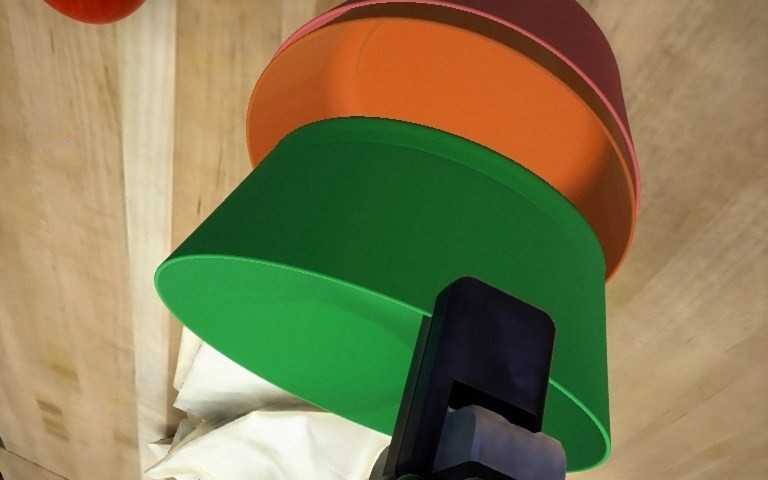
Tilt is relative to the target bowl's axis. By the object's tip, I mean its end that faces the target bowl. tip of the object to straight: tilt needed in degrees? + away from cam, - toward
+14°
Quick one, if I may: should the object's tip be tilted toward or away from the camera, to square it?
Away
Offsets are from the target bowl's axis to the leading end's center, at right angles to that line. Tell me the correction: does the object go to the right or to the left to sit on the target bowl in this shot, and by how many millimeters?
To the left, 5 millimeters
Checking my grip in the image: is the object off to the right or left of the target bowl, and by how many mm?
Right, 5 mm
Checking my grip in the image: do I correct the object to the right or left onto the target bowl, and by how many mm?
Left, 5 mm
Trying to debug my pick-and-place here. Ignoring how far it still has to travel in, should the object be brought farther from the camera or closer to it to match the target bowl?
Farther
